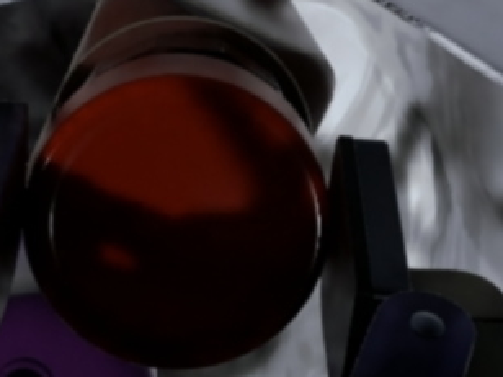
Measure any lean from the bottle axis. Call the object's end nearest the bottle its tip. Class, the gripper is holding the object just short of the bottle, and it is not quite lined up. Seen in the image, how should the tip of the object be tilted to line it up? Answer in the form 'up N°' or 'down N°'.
down 2°

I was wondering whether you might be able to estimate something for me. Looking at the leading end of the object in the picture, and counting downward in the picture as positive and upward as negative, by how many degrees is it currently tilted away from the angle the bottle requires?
-2°

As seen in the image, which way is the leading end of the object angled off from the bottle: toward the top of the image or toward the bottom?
top

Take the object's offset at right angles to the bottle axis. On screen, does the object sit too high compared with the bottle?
No

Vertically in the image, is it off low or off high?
Low
